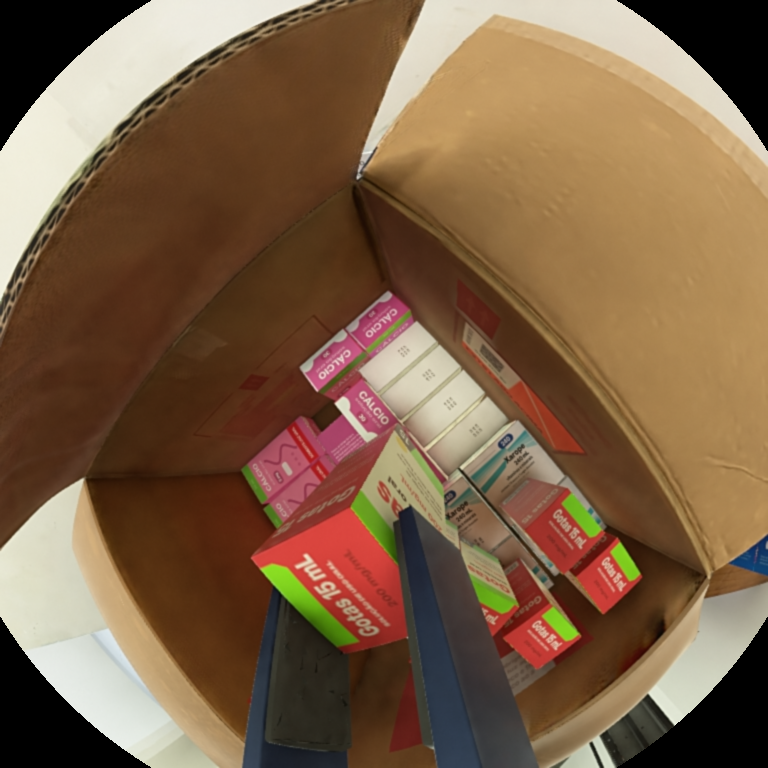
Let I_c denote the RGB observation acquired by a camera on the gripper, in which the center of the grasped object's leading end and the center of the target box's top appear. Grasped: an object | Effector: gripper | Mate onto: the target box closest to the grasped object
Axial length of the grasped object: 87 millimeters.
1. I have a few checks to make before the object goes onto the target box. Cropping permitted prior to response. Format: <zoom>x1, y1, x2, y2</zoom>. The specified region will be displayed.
<zoom>220, 350, 510, 640</zoom>
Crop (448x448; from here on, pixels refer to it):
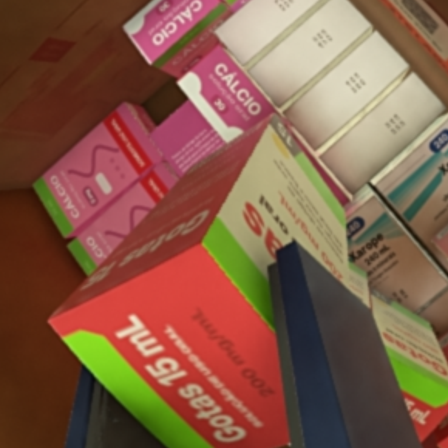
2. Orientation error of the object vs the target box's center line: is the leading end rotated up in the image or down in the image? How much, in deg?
up, 17°
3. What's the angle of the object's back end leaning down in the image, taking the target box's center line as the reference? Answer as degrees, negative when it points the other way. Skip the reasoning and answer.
17
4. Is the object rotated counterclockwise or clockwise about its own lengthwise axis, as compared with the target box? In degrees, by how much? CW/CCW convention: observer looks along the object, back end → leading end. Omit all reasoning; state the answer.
clockwise, 7°
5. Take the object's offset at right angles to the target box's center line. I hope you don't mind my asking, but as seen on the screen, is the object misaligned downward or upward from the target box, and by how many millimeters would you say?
Upward, 3.0 mm
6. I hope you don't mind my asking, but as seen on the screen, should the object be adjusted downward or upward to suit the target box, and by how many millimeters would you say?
Downward, 3.0 mm
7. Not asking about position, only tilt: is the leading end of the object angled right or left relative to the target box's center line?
left
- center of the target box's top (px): (295, 182)
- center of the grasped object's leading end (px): (267, 189)
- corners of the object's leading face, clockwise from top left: (190, 166), (275, 111), (345, 211), (260, 259)
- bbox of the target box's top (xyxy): [244, 124, 349, 235]
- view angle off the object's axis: 22°
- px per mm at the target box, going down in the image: 1.8
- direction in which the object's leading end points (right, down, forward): [0.15, -0.07, 0.99]
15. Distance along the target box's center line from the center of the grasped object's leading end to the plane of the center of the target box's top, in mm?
Can't tell exactly when looking along the axis: probably 105 to 132 mm. A side view would help.
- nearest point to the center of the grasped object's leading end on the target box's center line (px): (252, 198)
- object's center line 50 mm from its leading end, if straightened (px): (226, 203)
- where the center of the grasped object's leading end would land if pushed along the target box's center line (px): (303, 177)
